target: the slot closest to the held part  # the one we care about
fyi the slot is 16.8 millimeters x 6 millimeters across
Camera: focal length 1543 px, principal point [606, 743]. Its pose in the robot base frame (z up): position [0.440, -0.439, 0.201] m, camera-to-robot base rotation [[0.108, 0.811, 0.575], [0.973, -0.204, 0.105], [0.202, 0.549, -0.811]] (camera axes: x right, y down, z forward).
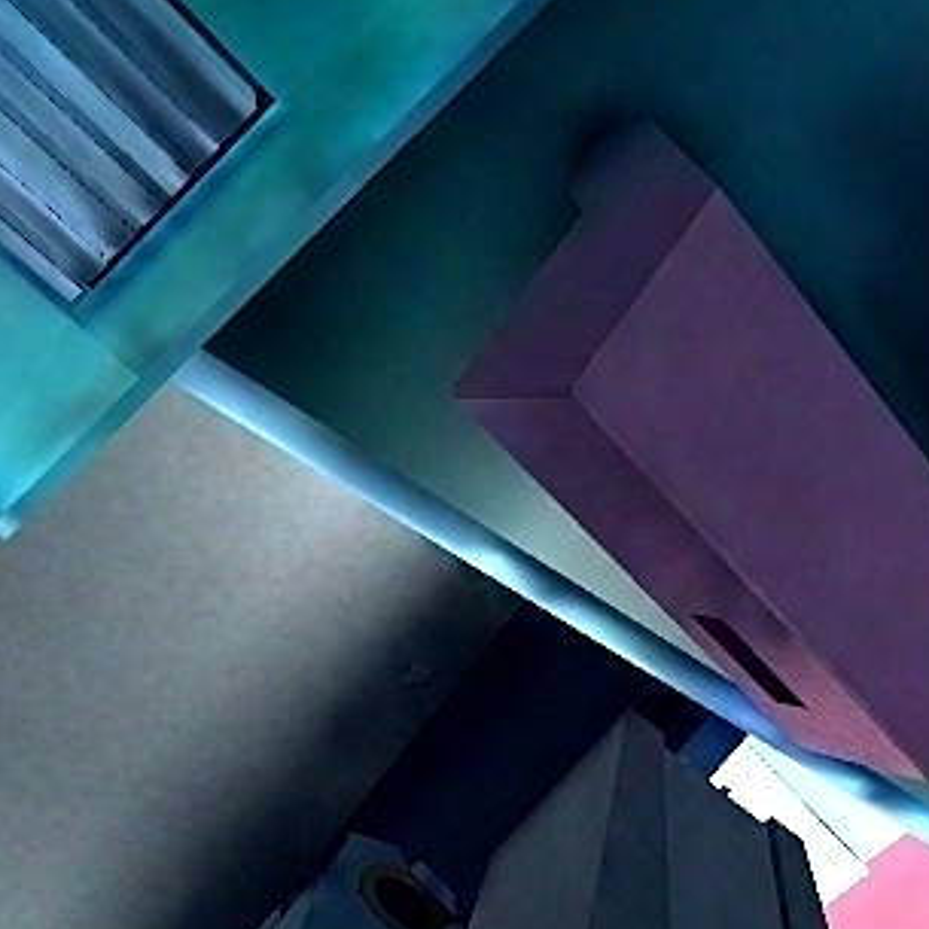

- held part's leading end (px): [687, 758]
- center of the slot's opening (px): [749, 661]
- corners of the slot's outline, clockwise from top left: [688, 612], [722, 619], [809, 709], [774, 701]
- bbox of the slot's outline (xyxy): [688, 612, 809, 709]
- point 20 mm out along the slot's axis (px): [650, 809]
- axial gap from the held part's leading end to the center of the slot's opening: 13 mm
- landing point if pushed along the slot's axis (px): [750, 663]
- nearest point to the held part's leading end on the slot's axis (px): [685, 757]
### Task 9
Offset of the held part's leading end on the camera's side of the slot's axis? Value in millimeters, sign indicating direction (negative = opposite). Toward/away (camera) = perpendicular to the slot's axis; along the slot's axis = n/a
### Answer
0
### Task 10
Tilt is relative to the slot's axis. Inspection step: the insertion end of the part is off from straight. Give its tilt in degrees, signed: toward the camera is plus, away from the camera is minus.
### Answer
4°
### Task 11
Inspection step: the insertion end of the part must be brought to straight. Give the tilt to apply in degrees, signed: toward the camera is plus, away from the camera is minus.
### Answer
-4°
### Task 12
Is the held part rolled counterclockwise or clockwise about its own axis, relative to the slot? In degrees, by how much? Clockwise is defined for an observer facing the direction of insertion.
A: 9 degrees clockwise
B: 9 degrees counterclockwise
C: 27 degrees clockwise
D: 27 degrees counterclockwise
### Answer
D
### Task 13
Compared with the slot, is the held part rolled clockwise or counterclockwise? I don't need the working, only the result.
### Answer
counterclockwise
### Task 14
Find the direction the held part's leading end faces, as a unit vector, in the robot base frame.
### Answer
[-0.53, 0.73, -0.44]
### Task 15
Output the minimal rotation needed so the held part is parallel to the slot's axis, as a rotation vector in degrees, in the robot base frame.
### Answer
[-3, -3, -2]
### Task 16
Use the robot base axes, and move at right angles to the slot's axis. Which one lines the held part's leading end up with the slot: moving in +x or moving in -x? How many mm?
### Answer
0 mm
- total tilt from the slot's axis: 4 degrees
